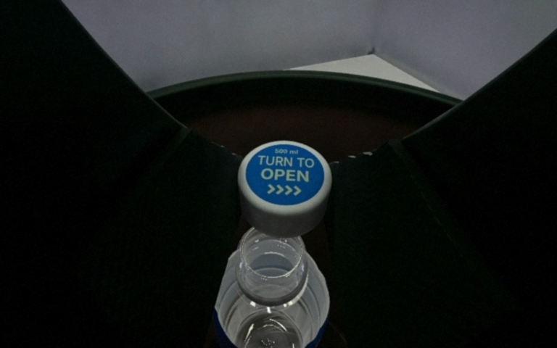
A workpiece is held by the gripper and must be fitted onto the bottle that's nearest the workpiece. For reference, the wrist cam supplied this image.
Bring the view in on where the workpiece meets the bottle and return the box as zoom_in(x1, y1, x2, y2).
zoom_in(160, 130, 360, 330)
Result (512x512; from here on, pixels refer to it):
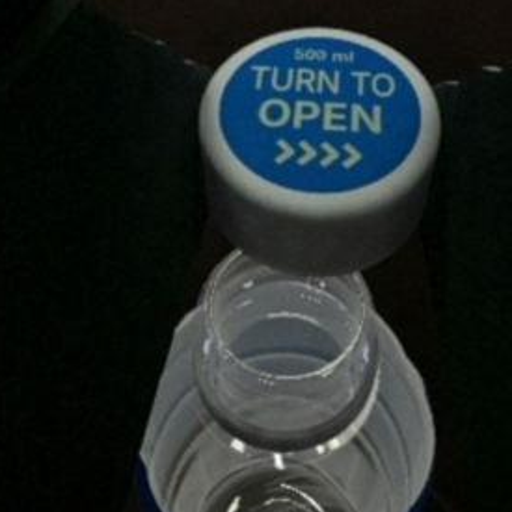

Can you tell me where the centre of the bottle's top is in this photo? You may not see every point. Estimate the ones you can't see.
(287, 301)

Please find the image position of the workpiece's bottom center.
(316, 175)

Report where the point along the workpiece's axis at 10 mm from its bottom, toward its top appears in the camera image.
(318, 132)

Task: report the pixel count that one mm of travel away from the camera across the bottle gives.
6.1

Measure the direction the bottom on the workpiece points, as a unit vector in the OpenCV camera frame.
[-0.02, 0.63, 0.78]

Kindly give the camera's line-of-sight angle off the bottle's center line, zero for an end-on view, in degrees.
28

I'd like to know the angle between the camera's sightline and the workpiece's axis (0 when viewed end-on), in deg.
34

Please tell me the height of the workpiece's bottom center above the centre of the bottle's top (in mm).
17.5

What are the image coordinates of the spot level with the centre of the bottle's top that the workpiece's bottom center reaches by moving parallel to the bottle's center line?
(311, 244)

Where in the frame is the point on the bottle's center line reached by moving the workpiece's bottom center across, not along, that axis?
(289, 234)

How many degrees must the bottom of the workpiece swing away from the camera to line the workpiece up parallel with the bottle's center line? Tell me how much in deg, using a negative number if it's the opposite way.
-5

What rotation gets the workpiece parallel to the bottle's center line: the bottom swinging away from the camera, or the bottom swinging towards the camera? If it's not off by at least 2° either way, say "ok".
Towards

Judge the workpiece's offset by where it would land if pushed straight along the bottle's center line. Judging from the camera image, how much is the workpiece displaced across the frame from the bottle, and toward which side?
3.1 mm toward the right

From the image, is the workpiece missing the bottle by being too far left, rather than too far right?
No

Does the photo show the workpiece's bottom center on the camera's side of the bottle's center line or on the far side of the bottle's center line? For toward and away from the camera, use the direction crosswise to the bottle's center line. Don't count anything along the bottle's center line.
Far side

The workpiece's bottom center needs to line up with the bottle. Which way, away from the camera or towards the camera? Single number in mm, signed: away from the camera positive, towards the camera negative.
-10.2
